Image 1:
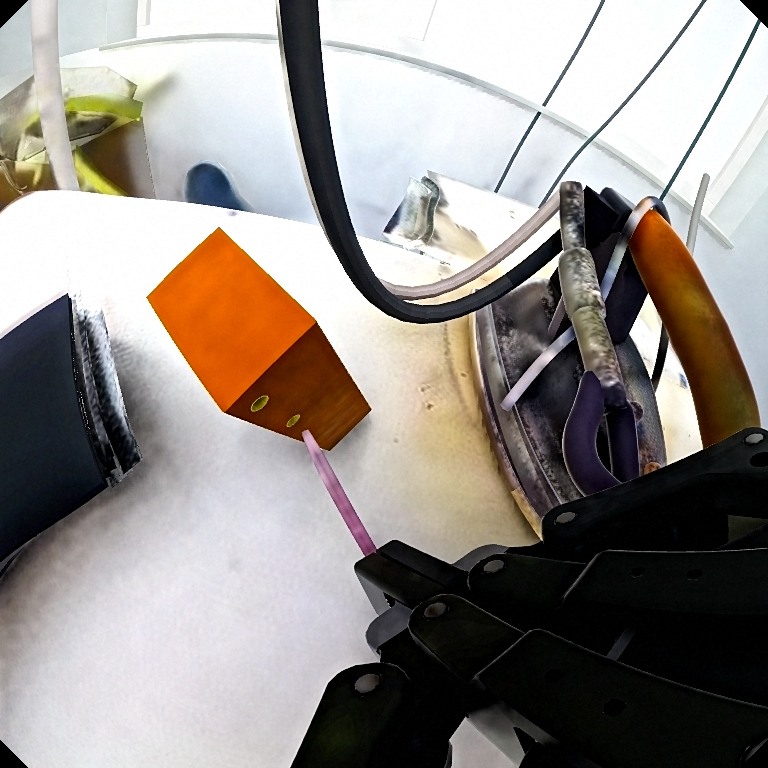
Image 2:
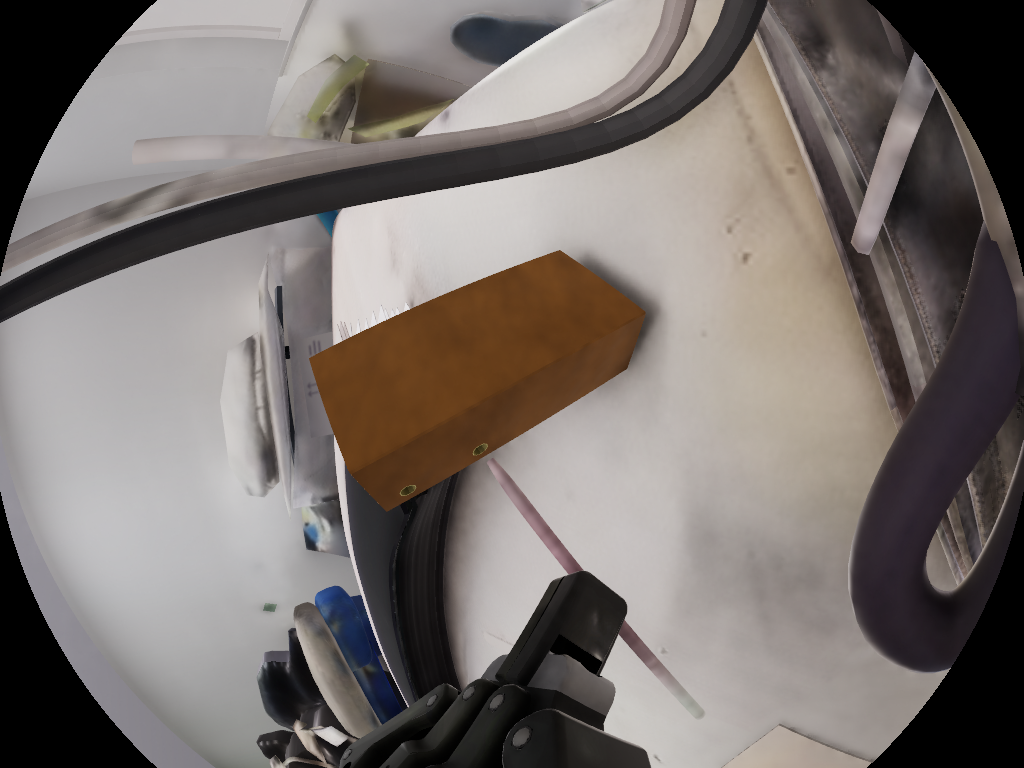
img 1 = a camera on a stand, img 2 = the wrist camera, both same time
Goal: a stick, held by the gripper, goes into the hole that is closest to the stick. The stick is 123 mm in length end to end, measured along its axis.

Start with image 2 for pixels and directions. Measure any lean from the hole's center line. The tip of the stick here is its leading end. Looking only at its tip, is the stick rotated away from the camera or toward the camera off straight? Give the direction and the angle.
Toward the camera, 16°
